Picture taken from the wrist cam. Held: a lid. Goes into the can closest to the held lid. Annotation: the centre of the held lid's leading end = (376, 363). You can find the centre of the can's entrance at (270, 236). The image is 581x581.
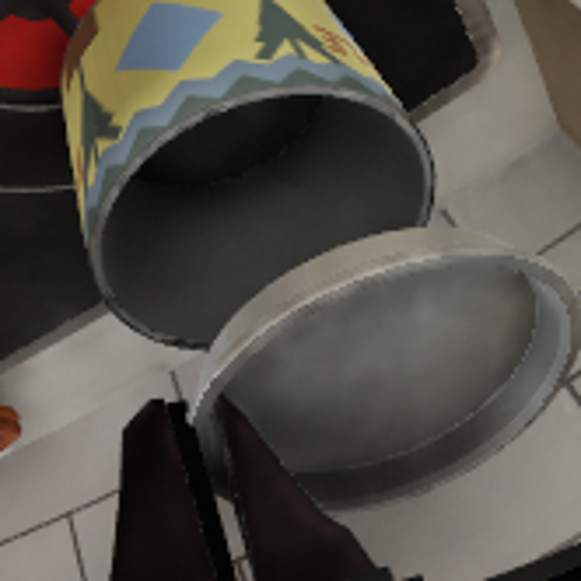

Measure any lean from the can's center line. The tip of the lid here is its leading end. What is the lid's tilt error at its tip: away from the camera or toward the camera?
The tip is off by 5° away from the camera.

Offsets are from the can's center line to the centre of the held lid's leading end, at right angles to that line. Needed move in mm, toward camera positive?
9.7 mm

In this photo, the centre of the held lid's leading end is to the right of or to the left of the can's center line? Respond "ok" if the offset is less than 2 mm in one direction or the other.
right

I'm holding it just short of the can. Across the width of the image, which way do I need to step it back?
To the left.

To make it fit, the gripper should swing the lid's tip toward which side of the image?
Left
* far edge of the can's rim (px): (314, 324)
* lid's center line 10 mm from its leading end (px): (398, 410)
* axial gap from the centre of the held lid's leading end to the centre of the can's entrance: 26.3 mm
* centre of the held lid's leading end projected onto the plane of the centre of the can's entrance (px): (322, 252)
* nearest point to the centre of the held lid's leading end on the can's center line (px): (321, 353)
